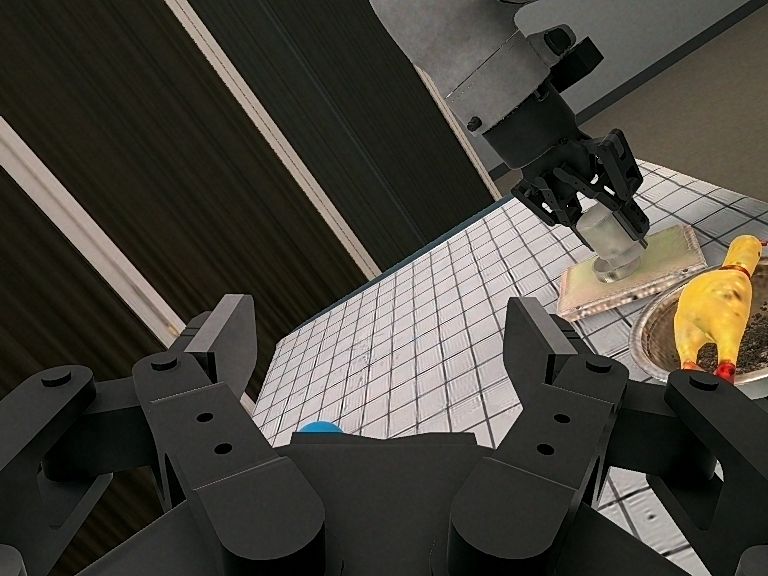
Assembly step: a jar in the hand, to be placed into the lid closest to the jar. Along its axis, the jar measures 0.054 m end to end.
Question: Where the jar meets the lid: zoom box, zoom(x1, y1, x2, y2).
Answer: zoom(570, 190, 690, 310)
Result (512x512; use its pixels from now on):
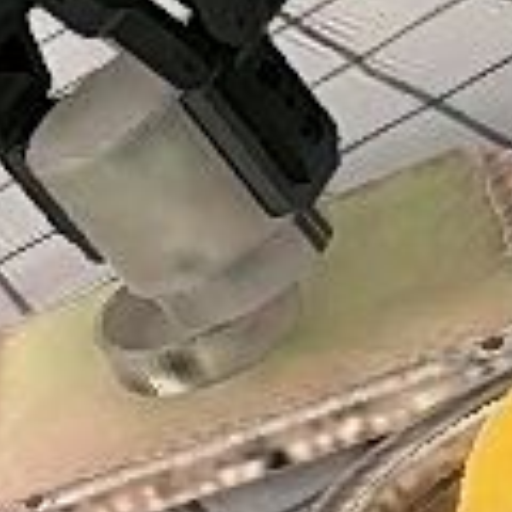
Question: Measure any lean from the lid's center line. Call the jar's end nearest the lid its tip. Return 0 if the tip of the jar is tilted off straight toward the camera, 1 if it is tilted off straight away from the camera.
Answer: 0
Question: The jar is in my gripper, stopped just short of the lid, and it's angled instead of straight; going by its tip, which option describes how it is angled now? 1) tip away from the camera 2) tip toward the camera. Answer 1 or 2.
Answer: 2
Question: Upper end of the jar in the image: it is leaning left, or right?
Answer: left
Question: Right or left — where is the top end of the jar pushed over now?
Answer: It is pushed over to the left.
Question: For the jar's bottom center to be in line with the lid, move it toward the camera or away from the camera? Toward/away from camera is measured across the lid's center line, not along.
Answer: away
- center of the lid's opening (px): (186, 295)
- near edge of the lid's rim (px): (205, 333)
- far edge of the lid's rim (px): (168, 260)
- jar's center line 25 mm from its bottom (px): (186, 188)
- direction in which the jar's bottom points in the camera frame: [0.68, 0.71, 0.19]
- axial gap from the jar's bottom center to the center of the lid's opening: 5.2 mm
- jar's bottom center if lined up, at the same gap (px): (176, 278)
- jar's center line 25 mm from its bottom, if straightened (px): (204, 180)
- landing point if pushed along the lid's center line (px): (259, 284)
